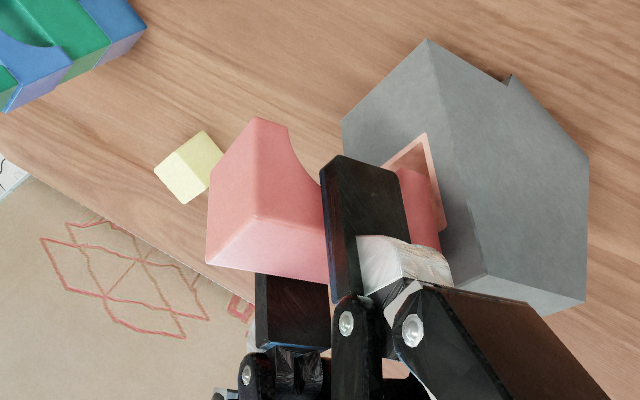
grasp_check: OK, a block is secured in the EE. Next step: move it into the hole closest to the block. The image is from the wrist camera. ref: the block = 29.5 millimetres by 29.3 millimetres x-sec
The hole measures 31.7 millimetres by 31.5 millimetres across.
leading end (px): (402,235)
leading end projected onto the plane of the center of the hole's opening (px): (405,236)
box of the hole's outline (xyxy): [362, 140, 440, 263]
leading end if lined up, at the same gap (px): (393,201)
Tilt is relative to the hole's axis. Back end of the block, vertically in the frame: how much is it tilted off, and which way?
2°, down
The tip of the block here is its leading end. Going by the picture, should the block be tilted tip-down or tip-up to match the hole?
tip-down
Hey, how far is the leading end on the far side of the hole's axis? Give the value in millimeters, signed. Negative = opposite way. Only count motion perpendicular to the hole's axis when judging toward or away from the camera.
-9.5
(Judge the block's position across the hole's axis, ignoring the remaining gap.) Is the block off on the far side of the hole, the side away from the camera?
No
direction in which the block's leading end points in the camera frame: [0.83, 0.23, 0.51]
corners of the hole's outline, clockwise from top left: (362,186), (421,140), (440,224), (372,263)
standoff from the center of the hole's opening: 1.4 mm
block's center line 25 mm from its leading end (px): (338,218)
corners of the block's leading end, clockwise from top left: (368,214), (426,174), (445,261), (379,294)
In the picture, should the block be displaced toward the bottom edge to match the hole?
No
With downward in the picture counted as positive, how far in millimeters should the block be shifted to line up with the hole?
-9.4 mm
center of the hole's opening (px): (396,203)
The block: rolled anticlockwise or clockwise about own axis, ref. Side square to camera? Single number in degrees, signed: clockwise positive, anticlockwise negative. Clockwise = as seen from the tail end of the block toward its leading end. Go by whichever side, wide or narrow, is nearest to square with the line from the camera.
-34
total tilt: 2°
